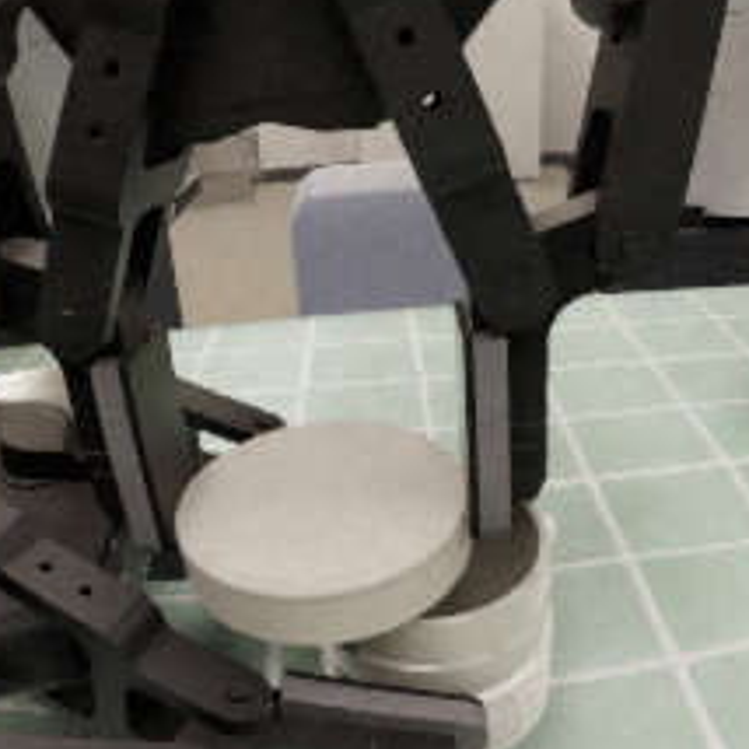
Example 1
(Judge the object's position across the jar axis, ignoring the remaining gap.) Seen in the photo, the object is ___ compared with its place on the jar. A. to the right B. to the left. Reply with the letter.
B
